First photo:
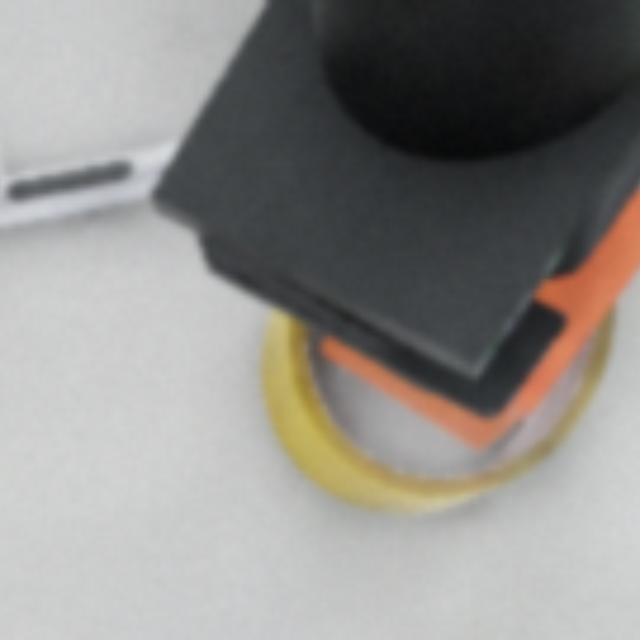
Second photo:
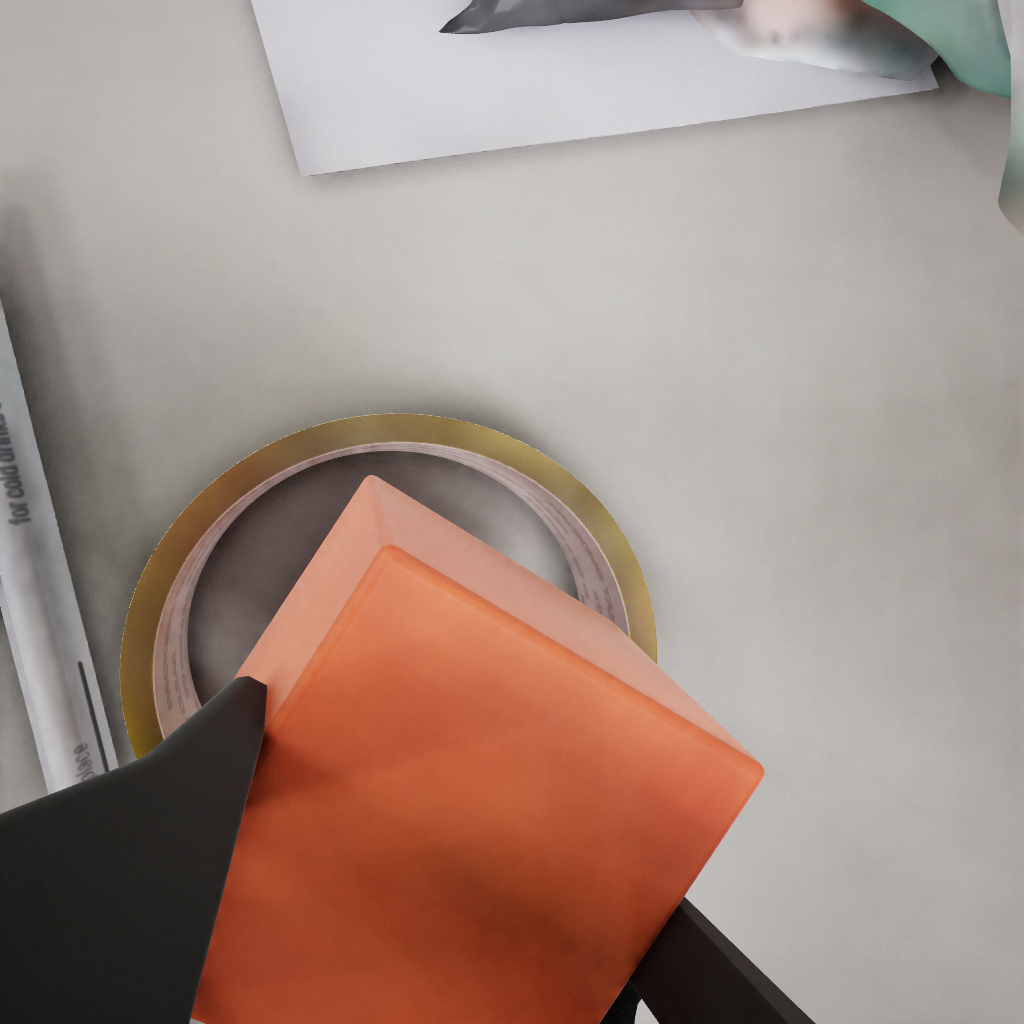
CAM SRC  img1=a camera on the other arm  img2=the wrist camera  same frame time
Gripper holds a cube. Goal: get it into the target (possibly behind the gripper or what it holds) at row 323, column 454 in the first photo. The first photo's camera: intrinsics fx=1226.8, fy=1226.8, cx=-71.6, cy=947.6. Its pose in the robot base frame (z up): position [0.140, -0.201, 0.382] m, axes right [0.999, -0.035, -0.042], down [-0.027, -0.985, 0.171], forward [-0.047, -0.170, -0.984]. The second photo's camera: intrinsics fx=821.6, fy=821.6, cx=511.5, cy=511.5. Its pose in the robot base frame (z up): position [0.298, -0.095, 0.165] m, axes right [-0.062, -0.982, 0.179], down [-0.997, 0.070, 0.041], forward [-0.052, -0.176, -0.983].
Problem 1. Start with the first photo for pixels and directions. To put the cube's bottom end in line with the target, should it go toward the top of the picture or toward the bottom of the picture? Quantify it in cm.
Up, 0.1 cm

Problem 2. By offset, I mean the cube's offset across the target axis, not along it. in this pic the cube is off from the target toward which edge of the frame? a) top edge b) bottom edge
b

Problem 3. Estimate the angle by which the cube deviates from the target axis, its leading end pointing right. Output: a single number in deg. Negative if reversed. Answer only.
8

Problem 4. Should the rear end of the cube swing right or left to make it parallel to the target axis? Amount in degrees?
Right, 8 degrees

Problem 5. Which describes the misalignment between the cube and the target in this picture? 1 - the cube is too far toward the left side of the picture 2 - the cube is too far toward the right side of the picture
1
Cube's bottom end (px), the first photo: (458,319)
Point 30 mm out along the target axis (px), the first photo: (501,282)
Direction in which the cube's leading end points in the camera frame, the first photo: [0.18, -0.18, 0.97]
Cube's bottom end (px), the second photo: (411,683)
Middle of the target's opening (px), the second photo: (403,666)
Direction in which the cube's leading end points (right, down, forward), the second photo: [-0.20, -0.18, 0.96]
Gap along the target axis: 0.6 cm
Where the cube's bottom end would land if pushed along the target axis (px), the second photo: (409,673)
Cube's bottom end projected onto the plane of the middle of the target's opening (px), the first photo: (449,327)
